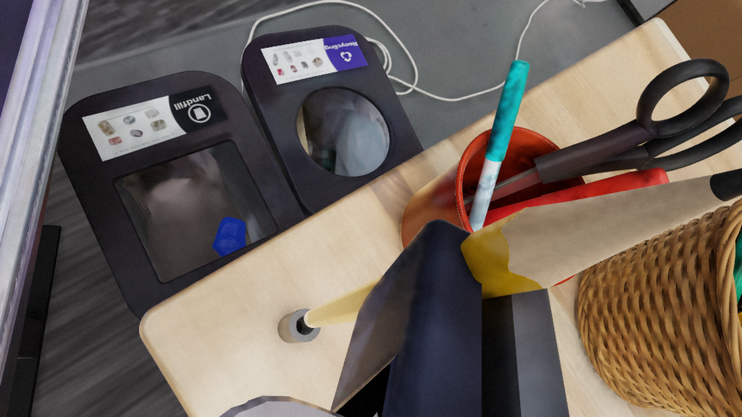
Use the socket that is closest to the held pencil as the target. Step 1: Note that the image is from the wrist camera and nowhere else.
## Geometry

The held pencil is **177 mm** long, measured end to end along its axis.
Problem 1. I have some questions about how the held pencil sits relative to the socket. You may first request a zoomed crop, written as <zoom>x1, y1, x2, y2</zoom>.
<zoom>260, 280, 360, 380</zoom>
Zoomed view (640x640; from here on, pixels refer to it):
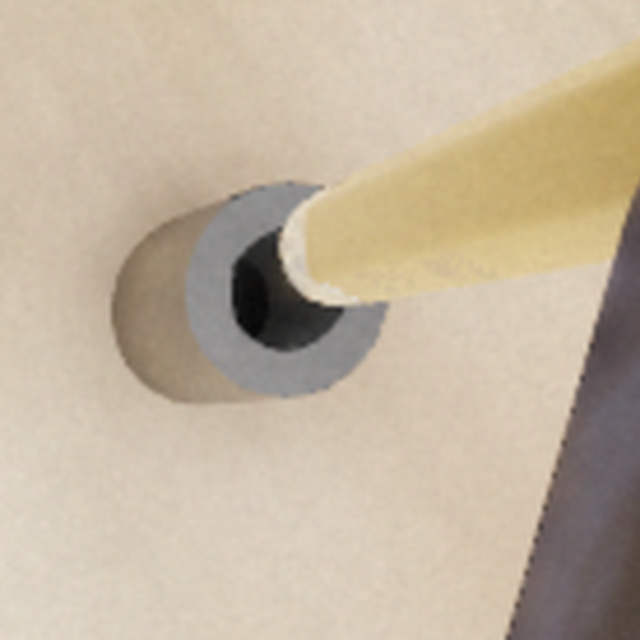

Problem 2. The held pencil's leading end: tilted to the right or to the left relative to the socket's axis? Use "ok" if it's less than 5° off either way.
right

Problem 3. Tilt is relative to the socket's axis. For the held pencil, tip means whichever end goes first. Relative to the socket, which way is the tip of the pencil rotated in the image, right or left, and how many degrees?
Right, 6 degrees

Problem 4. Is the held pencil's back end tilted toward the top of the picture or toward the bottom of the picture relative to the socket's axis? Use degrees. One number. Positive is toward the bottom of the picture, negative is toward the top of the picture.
1

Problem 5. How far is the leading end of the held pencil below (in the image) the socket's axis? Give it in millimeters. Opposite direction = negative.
-0.9

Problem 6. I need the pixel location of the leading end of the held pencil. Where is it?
(337, 247)

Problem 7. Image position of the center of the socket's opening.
(288, 288)

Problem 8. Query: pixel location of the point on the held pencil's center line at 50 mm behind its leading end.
(474, 202)

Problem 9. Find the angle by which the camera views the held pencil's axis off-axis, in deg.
8°

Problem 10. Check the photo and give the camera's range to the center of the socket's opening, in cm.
22.7 cm

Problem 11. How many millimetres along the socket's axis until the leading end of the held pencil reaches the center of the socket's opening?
Unclear from nearly end-on: about 30 to 54 mm. A side view would settle it.

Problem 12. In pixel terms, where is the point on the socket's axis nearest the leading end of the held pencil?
(403, 262)

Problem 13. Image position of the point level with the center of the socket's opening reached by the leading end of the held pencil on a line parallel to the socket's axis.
(230, 275)

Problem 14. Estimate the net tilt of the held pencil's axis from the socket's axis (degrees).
6°
